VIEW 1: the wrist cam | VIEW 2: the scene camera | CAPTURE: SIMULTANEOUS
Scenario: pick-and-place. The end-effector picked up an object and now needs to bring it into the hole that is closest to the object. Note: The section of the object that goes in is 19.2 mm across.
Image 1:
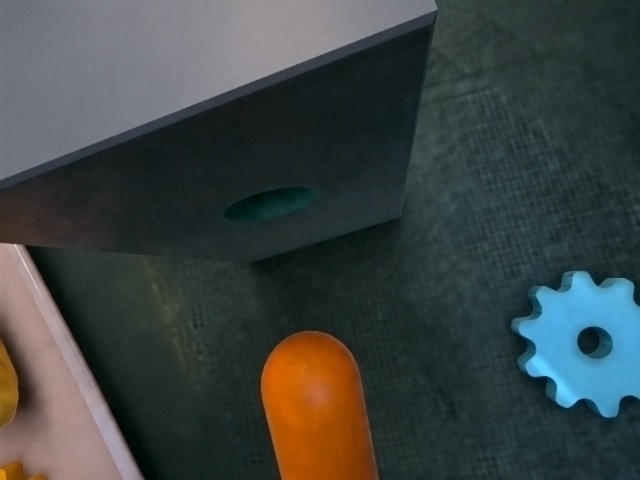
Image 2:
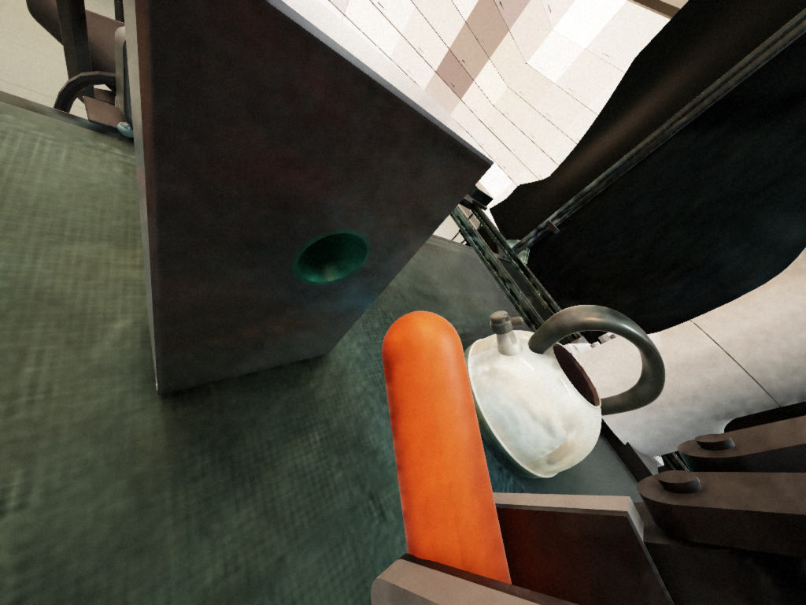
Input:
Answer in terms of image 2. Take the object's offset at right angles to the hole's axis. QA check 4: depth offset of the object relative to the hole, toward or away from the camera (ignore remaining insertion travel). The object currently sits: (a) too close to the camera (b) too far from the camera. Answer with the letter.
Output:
a
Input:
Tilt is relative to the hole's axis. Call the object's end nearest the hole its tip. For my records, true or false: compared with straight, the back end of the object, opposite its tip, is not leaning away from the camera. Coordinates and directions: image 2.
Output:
False
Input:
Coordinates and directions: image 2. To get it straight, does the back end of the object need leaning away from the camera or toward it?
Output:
Toward the camera
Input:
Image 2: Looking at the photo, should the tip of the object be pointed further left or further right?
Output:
It should be pointed further left.
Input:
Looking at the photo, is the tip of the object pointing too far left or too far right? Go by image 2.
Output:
It's pointing too far right.
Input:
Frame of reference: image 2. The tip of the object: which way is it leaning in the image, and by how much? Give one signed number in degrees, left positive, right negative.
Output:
-19°
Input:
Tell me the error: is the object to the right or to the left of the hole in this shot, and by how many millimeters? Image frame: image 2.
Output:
To the right, 13 millimeters
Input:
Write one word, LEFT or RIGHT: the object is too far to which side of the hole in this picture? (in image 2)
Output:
RIGHT
